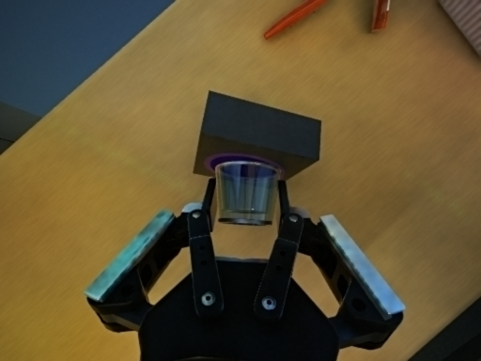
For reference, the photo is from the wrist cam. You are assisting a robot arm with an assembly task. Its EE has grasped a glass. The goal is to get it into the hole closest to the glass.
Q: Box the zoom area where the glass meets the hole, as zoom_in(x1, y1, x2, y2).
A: zoom_in(180, 110, 310, 240)
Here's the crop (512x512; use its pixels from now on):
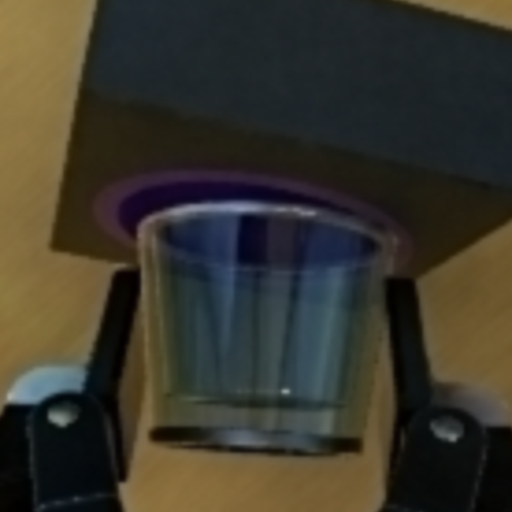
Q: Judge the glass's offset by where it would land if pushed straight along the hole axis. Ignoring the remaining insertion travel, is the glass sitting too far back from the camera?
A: No.
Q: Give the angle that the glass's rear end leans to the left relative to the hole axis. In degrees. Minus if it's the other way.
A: -5
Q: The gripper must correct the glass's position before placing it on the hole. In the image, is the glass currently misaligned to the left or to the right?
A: To the right
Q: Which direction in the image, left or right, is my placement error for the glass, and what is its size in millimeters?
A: Right, 3.0 mm
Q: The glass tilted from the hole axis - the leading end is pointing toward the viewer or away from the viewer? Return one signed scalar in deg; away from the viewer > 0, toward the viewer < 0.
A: -5
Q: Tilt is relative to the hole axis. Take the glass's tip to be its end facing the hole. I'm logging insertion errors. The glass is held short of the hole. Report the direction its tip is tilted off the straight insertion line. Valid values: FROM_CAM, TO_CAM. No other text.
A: TO_CAM
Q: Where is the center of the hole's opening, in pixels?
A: (251, 236)
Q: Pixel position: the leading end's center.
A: (267, 236)
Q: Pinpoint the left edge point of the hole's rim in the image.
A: (117, 217)
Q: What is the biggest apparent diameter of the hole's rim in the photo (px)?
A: 275 px
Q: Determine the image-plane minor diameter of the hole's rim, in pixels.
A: 92 px
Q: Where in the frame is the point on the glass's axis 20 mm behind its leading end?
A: (261, 340)
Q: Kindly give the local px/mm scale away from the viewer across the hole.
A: 1.6
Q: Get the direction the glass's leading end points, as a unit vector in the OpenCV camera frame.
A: [0.06, -0.98, 0.20]
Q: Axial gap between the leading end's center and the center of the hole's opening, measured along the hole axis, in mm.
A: 3.0 mm
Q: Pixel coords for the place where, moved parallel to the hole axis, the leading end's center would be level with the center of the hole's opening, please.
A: (269, 222)
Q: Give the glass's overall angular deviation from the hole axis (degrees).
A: 7°
